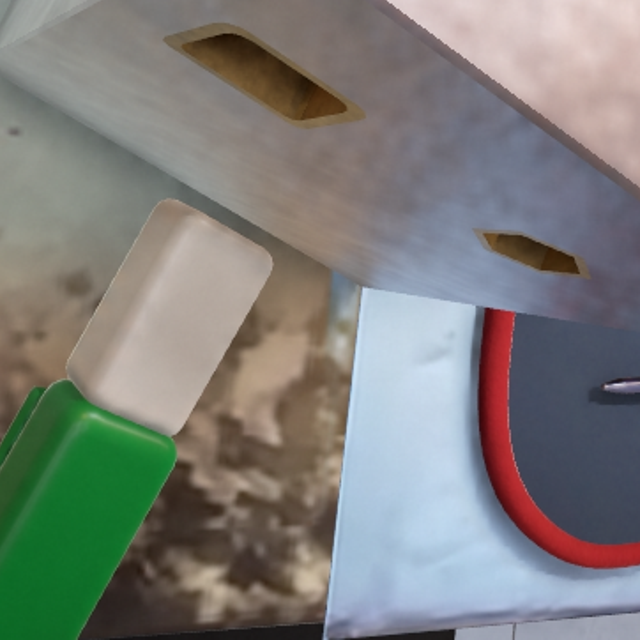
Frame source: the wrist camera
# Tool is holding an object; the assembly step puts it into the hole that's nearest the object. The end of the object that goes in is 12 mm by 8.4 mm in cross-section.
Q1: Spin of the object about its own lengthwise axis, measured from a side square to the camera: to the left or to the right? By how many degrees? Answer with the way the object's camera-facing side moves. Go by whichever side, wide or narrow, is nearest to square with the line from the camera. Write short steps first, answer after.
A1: Across its leading end, its midline runs from [176, 198] to [263, 248]
Square to the camera, that would run from [169, 195] to [273, 253]
So it's rolled about 32° to the right
So: 32 degrees right
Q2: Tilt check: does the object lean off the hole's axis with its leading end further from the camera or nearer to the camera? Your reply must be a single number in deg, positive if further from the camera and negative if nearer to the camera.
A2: -10
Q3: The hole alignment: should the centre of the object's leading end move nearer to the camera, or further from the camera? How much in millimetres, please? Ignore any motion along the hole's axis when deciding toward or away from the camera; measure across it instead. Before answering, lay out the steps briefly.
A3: Leading end at [221, 224], hole at [265, 78]
Gap along the axis ≈ 12.0 mm
Pushed straight in, it lands at [280, 95]
Its miss has a component of 9.7 px further from the camera
Scale that way ≈ 4.23 px/mm
Offset = 9.7 / 4.23 = 2.3 mm
So: 2.3 mm nearer
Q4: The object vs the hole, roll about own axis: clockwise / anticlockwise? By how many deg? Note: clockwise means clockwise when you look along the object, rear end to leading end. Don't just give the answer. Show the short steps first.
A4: Across its leading end, its midline runs from [176, 198] to [263, 248]
Matched to the hole, that would run from [173, 197] to [266, 249]
So it's rolled about 6° clockwise
So: 6 degrees clockwise
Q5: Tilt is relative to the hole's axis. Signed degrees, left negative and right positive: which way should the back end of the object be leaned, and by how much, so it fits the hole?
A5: +5°
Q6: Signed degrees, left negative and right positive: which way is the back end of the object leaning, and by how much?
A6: -5°
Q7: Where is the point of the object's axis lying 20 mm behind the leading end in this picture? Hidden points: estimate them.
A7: [100, 435]
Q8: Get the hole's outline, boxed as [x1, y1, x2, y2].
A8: [183, 33, 347, 119]
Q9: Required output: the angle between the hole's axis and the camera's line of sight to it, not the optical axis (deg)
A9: 70
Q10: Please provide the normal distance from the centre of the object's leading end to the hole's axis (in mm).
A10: 2.9
